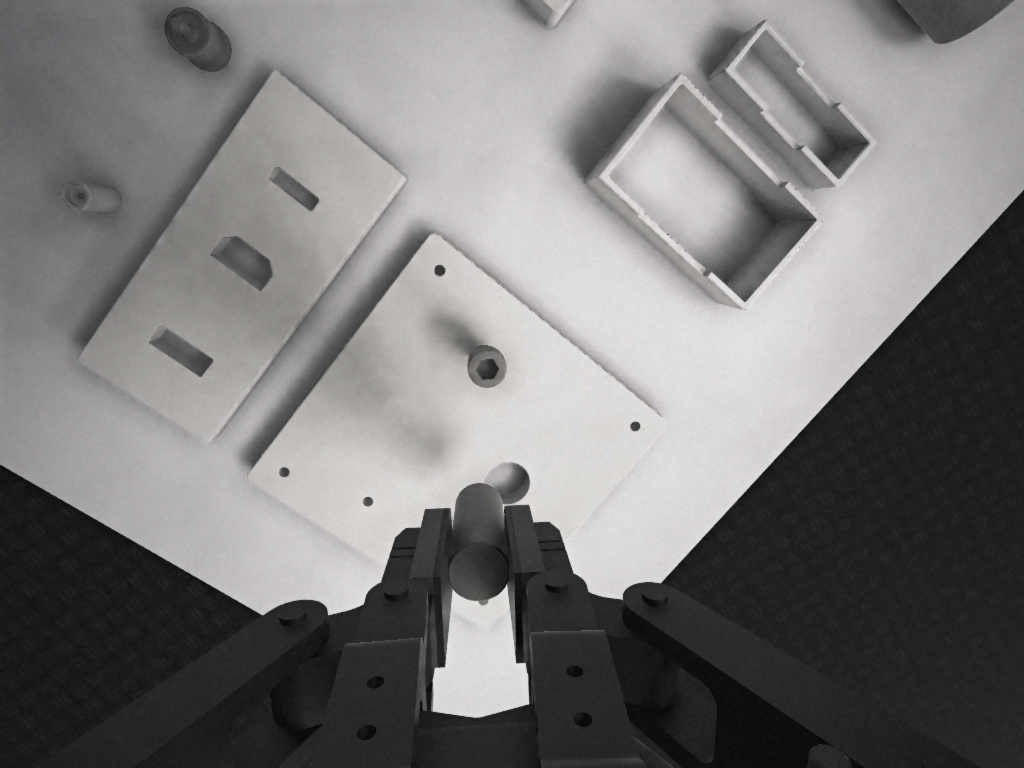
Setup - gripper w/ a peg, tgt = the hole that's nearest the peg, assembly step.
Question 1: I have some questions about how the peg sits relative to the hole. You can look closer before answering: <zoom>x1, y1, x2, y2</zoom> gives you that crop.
<zoom>380, 440, 590, 650</zoom>
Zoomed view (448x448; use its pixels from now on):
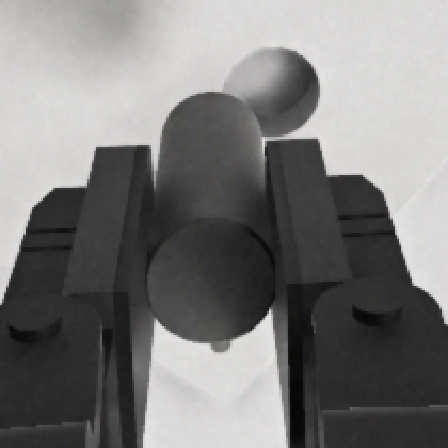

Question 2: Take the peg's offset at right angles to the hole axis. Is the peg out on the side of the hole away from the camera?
No

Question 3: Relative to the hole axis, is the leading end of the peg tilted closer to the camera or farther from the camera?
farther

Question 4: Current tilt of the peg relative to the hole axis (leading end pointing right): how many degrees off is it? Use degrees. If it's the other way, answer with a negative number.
1

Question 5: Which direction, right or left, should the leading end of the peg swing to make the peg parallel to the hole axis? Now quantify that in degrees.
left, 1°

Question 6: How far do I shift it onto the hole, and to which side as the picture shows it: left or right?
11 mm to the right
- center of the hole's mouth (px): (271, 92)
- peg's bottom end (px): (211, 139)
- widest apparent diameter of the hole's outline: 97 px
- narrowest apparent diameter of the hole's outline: 89 px
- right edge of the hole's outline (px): (319, 85)
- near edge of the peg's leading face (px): (204, 91)
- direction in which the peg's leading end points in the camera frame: [-0.06, -0.13, 0.99]
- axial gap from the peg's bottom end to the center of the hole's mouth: 22 mm
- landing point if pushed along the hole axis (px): (206, 82)
